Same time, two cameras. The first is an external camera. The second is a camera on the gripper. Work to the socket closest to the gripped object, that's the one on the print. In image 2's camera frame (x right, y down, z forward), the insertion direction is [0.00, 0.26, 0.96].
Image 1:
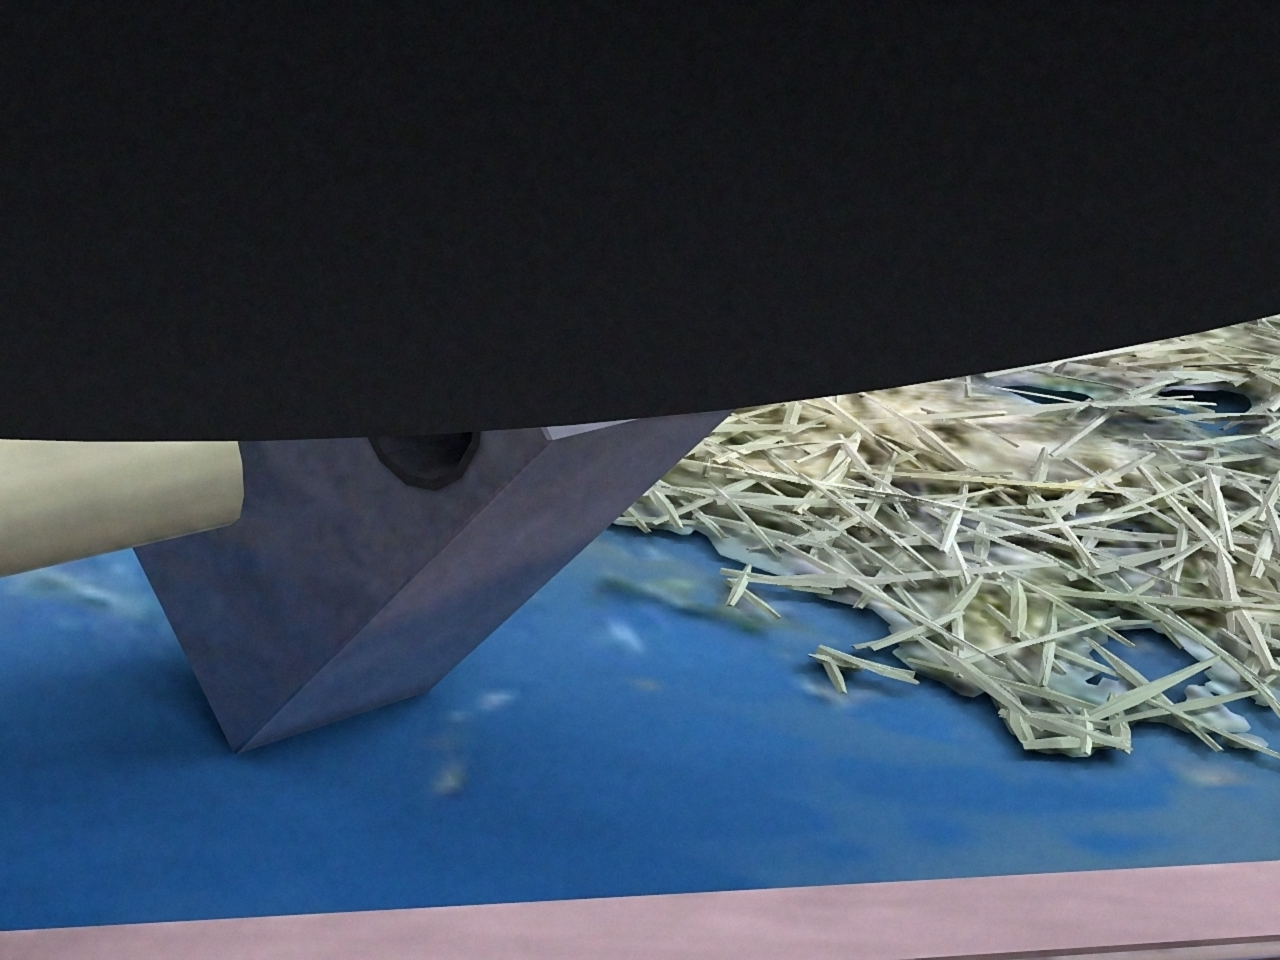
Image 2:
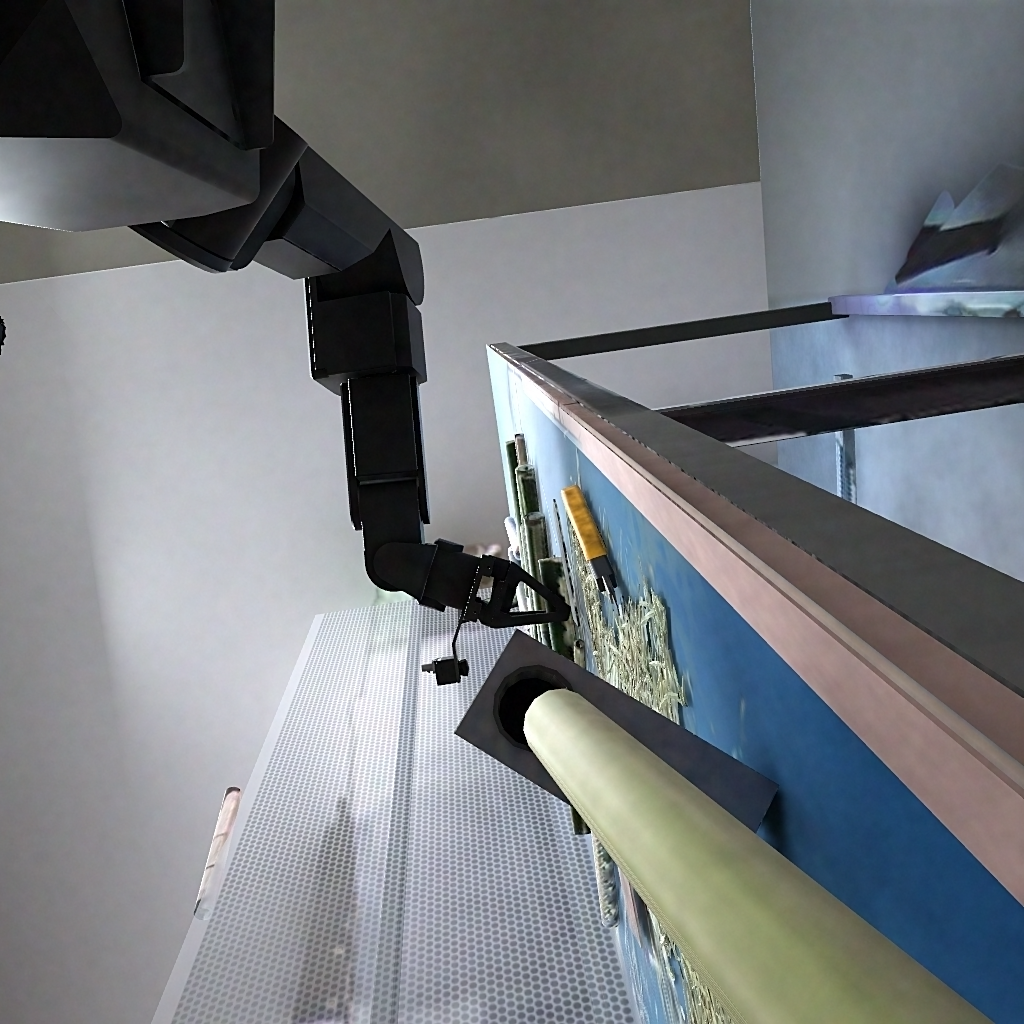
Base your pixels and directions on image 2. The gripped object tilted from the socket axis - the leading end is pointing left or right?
Left
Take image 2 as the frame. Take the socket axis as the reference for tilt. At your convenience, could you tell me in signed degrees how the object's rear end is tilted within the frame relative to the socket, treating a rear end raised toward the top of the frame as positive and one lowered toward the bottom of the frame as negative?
-14°
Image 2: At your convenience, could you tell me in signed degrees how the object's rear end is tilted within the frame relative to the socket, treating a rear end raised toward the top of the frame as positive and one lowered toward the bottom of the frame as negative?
-14°
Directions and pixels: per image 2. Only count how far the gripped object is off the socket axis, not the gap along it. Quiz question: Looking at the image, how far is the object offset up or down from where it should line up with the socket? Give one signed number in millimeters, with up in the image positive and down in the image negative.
-6.1 mm
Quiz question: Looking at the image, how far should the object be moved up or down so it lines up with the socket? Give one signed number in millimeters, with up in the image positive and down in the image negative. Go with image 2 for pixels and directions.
+6.1 mm
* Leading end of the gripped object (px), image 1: (214, 447)
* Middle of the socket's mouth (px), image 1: (415, 392)
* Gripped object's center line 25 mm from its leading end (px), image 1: (33, 485)
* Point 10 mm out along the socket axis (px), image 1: (360, 404)
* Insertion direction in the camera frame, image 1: [0.70, -0.19, 0.69]
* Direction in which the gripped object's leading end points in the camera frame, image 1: [0.87, -0.21, 0.45]
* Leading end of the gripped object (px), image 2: (559, 724)
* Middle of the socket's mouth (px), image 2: (535, 707)
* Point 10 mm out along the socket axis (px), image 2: (536, 706)
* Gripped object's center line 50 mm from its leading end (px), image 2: (606, 773)
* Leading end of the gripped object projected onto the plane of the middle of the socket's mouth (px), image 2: (553, 726)
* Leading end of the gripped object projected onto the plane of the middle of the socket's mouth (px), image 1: (381, 410)
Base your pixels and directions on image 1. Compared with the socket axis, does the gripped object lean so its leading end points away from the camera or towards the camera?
Towards
